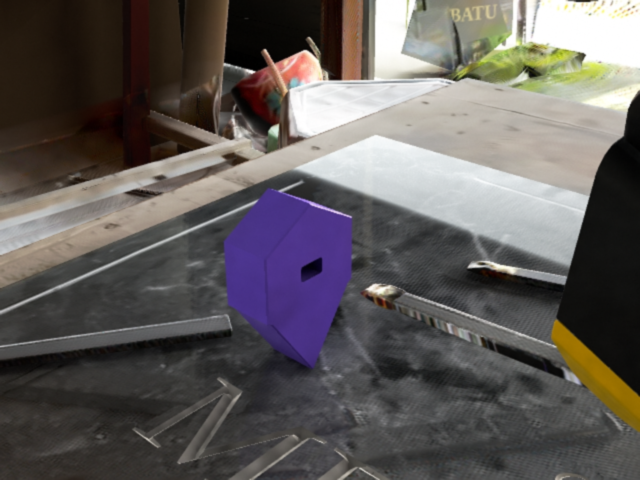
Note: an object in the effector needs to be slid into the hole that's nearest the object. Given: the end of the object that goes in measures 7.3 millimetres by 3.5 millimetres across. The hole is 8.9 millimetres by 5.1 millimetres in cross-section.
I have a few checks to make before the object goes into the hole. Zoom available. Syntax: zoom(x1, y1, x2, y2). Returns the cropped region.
zoom(240, 180, 460, 400)
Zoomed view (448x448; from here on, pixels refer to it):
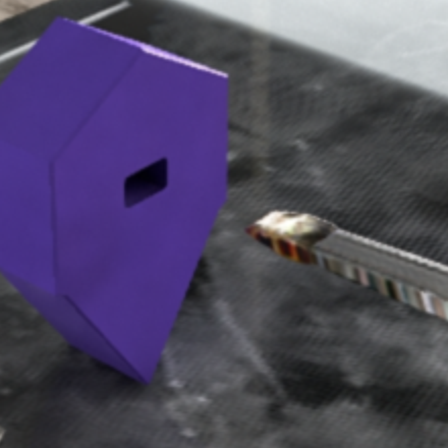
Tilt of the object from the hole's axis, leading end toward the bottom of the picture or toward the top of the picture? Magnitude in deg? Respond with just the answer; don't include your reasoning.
Down, 2°
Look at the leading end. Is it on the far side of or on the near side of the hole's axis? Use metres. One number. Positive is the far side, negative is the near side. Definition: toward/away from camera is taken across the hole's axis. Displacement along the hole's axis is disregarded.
0.006
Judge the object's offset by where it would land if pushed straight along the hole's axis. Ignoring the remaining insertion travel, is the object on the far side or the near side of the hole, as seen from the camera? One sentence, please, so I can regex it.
It is on the far side.
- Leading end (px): (258, 221)
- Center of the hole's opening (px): (146, 182)
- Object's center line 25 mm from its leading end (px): (412, 280)
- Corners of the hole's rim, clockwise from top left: (123, 178), (167, 155), (167, 187), (124, 210)
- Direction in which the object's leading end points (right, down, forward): [-0.76, -0.27, 0.59]
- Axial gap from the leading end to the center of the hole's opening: 0.016 m
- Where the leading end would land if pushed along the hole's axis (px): (174, 184)
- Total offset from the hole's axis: 0.006 m
